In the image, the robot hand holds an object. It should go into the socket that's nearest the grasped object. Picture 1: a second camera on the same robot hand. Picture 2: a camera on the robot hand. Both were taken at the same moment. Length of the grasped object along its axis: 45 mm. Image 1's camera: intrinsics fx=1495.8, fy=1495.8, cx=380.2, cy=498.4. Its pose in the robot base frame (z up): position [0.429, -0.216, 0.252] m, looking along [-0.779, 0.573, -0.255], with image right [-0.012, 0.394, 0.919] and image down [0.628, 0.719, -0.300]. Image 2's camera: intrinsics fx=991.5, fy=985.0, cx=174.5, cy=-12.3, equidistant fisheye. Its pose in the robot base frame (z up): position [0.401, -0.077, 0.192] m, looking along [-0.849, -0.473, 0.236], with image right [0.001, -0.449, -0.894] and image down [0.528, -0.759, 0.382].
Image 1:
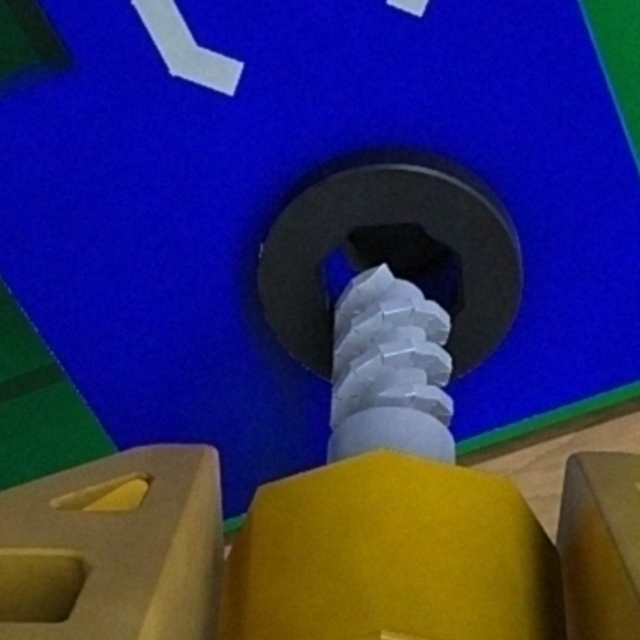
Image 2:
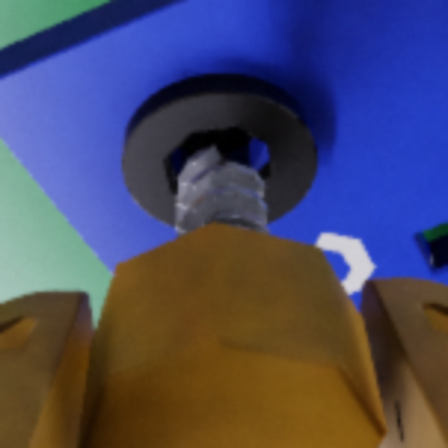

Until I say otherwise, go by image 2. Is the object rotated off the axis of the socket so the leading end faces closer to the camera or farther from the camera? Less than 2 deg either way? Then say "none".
farther
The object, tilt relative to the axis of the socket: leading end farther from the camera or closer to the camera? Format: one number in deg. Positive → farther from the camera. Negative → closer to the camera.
+11.8
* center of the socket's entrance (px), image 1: (390, 287)
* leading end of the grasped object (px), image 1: (391, 301)
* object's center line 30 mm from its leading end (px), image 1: (391, 571)
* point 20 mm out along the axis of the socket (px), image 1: (388, 417)
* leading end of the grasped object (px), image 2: (219, 178)
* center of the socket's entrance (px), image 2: (220, 169)
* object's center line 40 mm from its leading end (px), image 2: (229, 413)
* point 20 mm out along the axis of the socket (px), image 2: (226, 293)
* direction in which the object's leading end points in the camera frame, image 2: [0.02, -0.34, 0.94]
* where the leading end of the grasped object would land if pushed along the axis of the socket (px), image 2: (219, 167)
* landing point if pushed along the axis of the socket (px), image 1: (391, 290)
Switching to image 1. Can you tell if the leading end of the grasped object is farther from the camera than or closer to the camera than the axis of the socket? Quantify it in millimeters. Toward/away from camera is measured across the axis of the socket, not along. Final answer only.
farther, 0.3 mm
